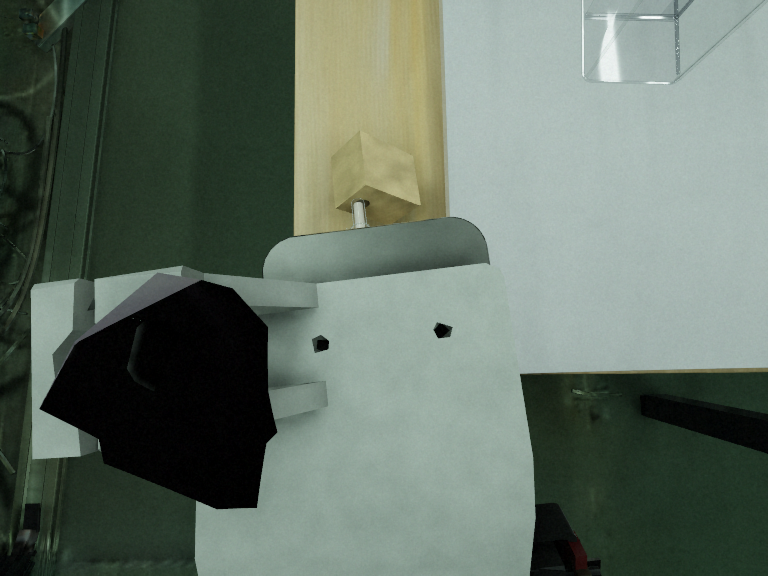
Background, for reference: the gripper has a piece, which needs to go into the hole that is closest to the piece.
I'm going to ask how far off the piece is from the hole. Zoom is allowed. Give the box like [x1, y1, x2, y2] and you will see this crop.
[310, 160, 410, 260]
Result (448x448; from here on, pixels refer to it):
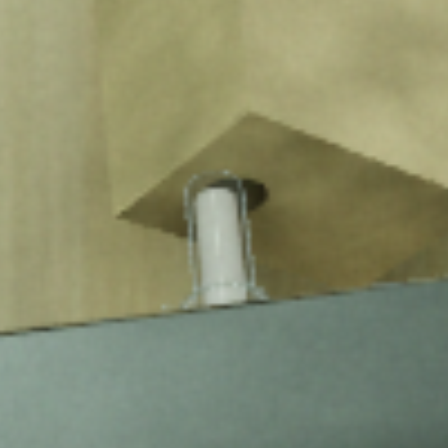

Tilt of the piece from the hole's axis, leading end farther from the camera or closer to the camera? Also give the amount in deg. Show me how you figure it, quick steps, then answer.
If it were straight, the piece would be seen about 59° from end-on
It's seen about 54° from end-on
Its tail end leans 59 - 54 = 5° closer to the camera, so its leading end points farther from the camera
Answer: Farther, 5 degrees

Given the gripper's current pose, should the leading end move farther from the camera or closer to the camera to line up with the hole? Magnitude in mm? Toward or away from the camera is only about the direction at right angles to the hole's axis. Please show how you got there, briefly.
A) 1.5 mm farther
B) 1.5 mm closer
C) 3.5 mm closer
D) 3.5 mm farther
Leading end at [213, 184], hole at [233, 196]
Gap along the axis ≈ 0.3 mm
Pushed straight in, it lands at [213, 182]
Its miss has a component of 15.9 px closer to the camera
Scale that way ≈ 4.56 px/mm
Offset = 15.9 / 4.56 = 3.5 mm
Answer: D

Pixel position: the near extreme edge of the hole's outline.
[231, 177]

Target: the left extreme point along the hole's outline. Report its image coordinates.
[198, 200]

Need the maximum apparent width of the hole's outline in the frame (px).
70 px

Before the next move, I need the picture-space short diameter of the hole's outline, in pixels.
37 px

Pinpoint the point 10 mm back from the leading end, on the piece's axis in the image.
[221, 257]

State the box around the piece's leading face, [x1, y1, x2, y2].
[184, 167, 242, 201]

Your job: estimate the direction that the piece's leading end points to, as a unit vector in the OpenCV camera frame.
[-0.11, -0.90, 0.41]

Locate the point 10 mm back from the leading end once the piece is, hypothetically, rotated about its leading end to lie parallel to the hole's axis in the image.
[221, 260]
